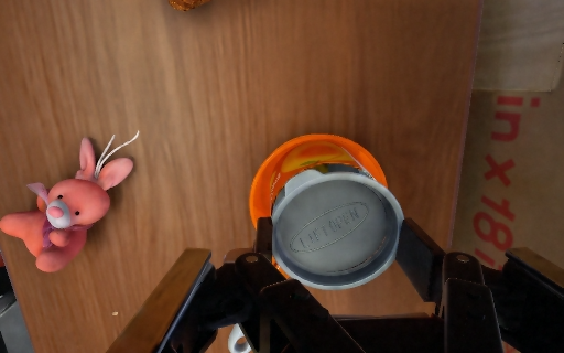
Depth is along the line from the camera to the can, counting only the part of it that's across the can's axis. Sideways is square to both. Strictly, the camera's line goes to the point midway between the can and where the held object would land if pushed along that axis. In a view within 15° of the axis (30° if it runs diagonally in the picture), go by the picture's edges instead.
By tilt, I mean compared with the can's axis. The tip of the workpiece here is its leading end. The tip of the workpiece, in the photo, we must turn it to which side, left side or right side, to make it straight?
left
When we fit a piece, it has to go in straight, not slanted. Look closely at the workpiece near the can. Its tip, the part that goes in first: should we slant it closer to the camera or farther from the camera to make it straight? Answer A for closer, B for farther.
B
